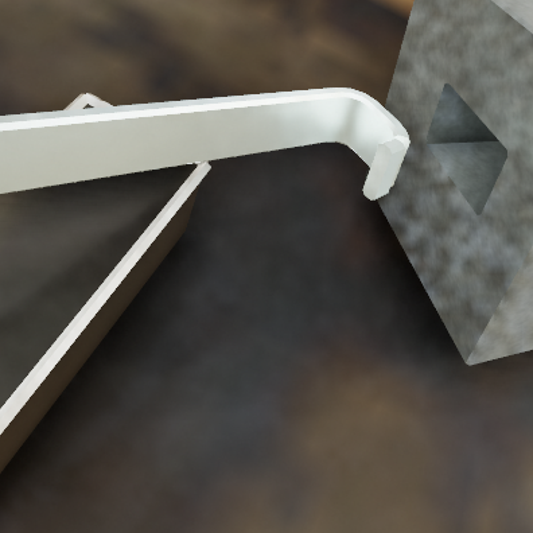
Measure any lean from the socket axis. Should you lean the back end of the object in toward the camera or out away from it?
away

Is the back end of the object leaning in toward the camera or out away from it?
toward

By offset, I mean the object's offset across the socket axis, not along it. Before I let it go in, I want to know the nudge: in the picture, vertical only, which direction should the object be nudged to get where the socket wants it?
Down

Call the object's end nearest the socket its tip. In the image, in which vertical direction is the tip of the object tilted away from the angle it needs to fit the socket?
Up
